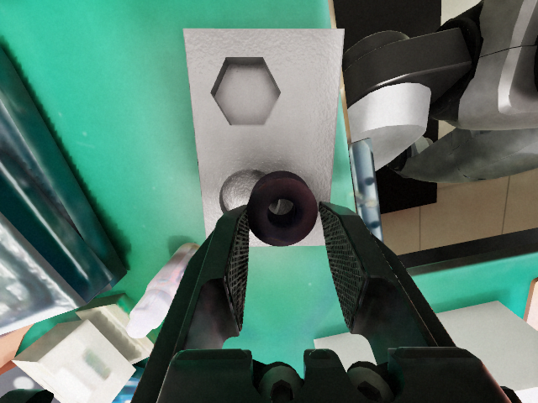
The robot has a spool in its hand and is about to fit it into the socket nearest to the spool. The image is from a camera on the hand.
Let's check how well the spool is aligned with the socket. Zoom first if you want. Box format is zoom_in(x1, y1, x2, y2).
zoom_in(190, 80, 400, 290)
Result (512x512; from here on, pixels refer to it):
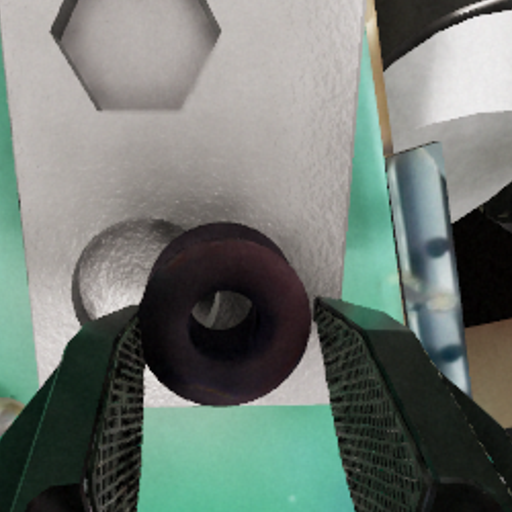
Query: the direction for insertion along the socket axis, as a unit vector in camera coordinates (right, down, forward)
[-0.02, -0.30, 0.95]
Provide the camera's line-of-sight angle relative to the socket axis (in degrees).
17.5°
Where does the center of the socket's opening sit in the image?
(145, 294)
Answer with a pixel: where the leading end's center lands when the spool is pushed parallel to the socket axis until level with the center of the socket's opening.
(216, 283)
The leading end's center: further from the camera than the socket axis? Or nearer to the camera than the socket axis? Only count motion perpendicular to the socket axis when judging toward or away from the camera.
nearer
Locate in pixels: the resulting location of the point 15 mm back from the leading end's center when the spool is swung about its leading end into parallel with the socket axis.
(226, 323)
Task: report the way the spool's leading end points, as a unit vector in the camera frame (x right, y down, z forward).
[-0.02, -0.32, 0.95]
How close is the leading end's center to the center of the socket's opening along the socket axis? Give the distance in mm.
12.4 mm
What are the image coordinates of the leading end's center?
(220, 299)
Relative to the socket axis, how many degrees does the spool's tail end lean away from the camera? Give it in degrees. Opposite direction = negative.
1.3
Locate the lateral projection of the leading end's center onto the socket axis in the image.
(141, 311)
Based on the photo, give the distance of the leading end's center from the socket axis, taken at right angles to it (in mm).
17.4 mm
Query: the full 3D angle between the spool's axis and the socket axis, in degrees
1.3°
